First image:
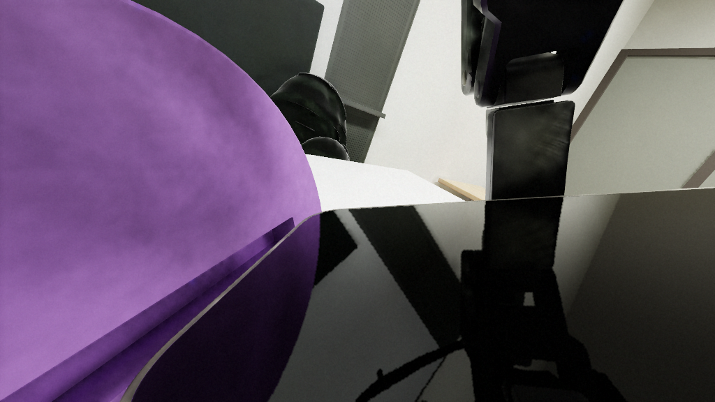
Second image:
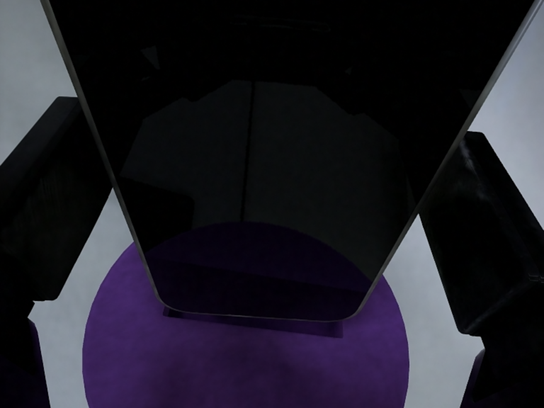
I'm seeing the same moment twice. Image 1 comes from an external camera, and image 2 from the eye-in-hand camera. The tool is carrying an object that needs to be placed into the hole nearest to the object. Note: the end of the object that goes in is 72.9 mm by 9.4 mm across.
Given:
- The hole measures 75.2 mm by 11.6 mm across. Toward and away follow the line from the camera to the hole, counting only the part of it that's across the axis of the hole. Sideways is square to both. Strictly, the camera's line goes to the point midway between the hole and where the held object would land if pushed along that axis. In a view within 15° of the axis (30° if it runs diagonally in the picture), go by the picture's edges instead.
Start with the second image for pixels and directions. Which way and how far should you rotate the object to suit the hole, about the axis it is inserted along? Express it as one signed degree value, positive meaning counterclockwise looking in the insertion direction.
-2°

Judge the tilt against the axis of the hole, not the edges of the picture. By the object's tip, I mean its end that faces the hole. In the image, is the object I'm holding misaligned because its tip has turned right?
Yes

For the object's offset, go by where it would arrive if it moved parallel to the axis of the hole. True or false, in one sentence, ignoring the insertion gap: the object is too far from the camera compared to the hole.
False, it is not too far from the camera.

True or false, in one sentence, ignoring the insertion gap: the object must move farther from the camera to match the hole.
True, it must move farther from the camera.
